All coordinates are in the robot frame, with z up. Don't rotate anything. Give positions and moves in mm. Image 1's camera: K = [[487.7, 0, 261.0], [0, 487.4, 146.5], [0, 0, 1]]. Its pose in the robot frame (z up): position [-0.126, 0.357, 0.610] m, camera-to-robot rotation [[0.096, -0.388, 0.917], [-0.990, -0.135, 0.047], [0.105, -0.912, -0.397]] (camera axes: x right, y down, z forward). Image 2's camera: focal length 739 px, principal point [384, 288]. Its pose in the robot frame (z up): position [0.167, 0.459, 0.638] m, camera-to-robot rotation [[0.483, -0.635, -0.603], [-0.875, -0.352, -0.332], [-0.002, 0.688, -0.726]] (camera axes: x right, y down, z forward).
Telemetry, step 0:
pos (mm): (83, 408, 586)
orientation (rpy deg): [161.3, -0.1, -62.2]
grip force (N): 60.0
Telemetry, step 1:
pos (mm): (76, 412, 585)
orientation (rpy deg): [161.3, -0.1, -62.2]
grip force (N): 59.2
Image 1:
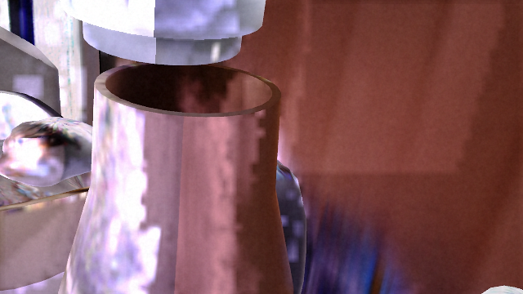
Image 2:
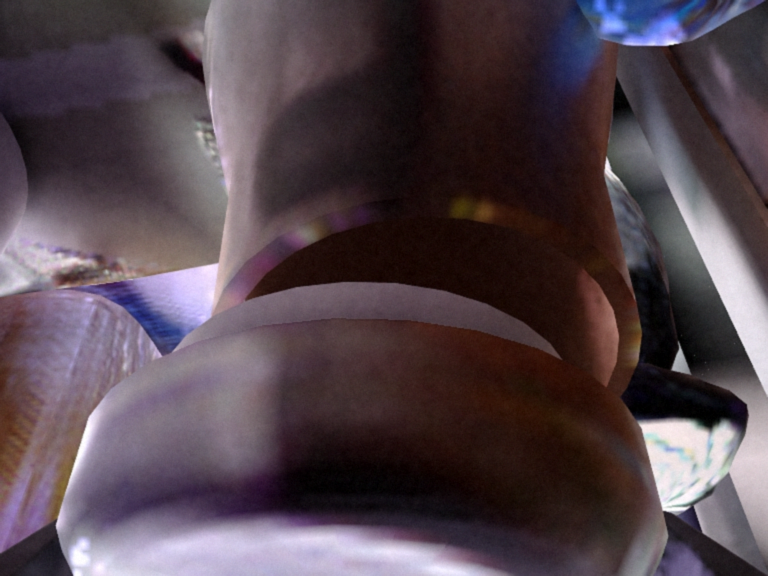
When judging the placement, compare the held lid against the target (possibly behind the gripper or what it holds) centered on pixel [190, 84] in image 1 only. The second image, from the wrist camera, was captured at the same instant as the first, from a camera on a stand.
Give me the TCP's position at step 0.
(83, 408, 586)

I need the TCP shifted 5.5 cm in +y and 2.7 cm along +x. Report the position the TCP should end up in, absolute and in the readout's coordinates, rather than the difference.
(103, 467, 585)

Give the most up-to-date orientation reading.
[161.3, -0.1, -62.2]
